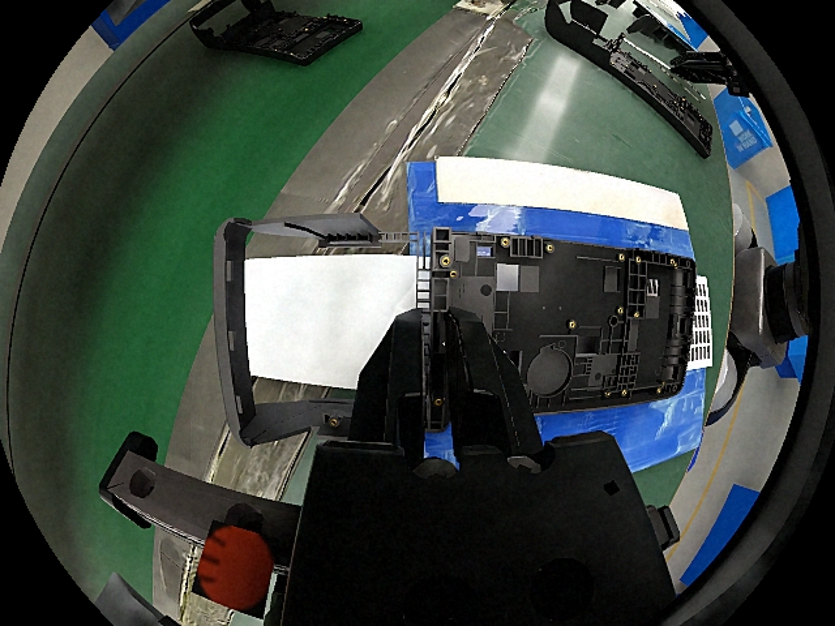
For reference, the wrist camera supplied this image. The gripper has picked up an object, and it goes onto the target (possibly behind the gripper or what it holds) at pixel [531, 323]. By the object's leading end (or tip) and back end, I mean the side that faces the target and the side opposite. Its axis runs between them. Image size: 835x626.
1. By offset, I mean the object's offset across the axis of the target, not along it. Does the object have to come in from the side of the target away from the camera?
No
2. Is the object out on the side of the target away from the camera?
No
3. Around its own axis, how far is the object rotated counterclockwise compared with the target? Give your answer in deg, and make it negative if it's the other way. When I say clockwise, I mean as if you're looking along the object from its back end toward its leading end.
0
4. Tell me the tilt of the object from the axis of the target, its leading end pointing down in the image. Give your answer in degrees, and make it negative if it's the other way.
-13
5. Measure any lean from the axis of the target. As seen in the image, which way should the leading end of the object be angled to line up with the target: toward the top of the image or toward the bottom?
bottom
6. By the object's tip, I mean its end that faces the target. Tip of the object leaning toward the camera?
No
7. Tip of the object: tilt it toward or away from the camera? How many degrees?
Toward, 3°
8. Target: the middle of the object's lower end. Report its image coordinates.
[534, 325]
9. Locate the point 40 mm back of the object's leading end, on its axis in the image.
[580, 344]
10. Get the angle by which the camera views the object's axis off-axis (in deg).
24 deg
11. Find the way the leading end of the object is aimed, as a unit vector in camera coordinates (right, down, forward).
[0.00, -0.11, 0.99]
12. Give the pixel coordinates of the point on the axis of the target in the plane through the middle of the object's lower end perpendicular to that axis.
[546, 319]
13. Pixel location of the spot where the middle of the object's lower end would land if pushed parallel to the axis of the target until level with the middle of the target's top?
[519, 328]
